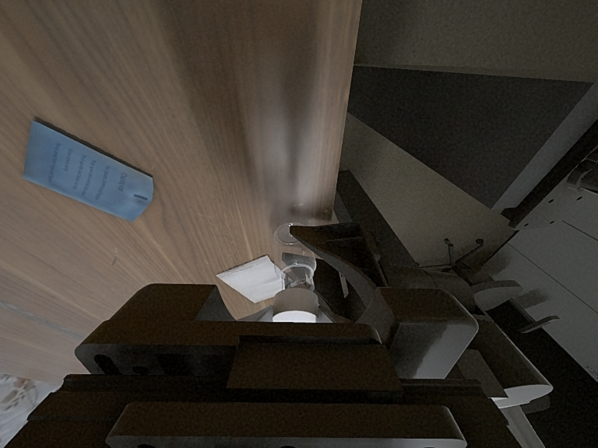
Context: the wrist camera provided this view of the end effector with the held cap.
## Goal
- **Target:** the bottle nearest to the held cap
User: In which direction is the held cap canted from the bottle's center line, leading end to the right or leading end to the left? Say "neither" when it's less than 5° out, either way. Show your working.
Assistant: Leading end at (295, 299)
10 mm back along its center line: (295, 311)
If it were straight, that would be at (297, 310)
The difference has a component of 1.5 px to the left
At about 1.24 px/mm, that's 1.5 / 1.24 = 1.2 mm
Its rear end leans asin(1.2 / 10) = 7° that way, so its leading end points to the right
Final answer: right
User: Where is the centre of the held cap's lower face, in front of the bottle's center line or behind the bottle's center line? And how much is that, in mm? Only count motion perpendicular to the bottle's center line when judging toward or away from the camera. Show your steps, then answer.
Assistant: Leading end at (295, 299), bottle at (298, 287)
Gap along the axis ≈ 20.4 mm
Pushed straight on, it lands at (293, 278)
Its miss has a component of 9.8 px toward the viewer
Scale that way ≈ 0.56 px/mm
Offset = 9.8 / 0.56 = 17.5 mm
Final answer: 17.5 mm in front
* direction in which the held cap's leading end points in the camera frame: [0.01, -0.66, 0.75]
